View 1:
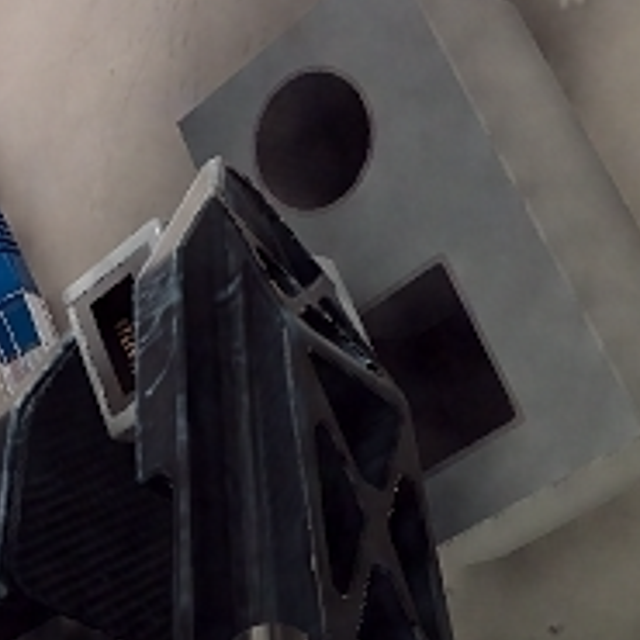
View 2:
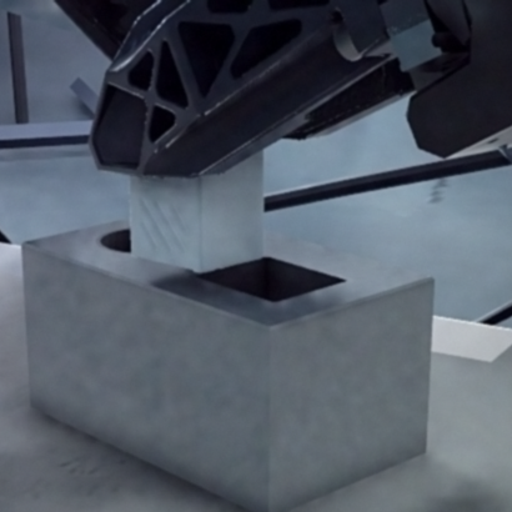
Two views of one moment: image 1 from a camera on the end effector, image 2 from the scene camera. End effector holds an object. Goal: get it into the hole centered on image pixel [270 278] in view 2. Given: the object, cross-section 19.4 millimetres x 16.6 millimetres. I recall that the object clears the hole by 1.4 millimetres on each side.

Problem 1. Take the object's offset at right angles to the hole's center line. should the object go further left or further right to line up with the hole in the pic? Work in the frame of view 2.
further right
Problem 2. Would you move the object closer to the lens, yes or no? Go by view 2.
No
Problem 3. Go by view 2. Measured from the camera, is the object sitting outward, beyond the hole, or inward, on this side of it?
Inward
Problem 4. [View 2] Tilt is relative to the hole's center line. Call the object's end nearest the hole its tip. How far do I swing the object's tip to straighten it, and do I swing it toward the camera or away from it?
4°, away from the camera
